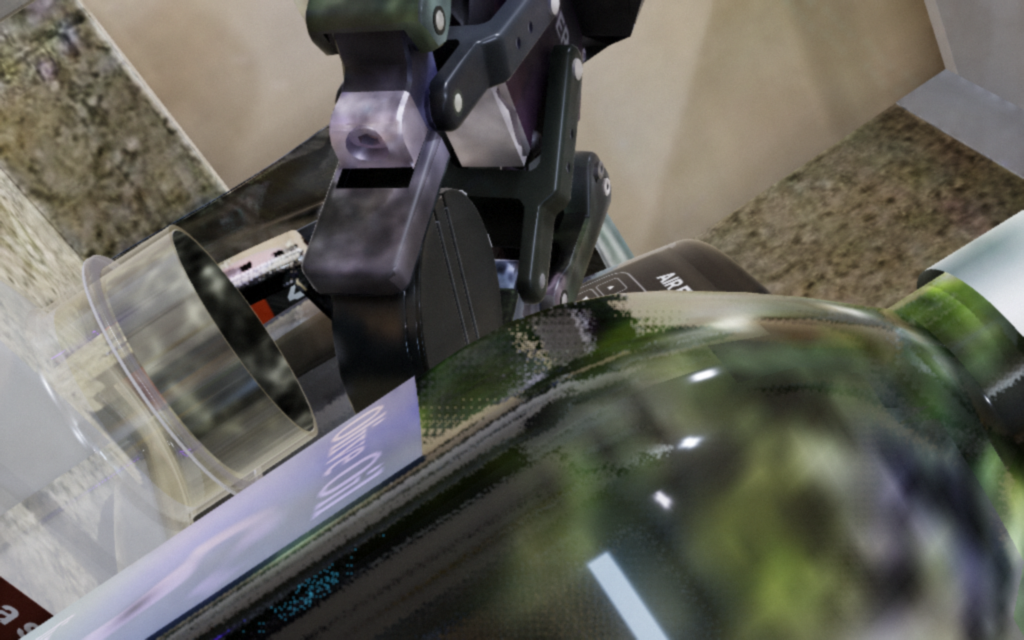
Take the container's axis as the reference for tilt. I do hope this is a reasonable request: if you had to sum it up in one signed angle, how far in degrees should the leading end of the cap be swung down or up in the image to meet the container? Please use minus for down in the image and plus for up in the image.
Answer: -27°

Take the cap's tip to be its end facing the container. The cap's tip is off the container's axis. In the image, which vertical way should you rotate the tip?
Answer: Down

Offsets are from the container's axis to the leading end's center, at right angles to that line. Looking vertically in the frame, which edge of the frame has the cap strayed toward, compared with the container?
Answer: The bottom edge

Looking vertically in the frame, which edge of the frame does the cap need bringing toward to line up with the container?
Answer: The top edge

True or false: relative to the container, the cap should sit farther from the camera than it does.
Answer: False

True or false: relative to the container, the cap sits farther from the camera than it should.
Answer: True

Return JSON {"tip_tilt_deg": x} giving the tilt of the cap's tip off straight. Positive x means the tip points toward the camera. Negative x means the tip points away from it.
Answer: {"tip_tilt_deg": -23}
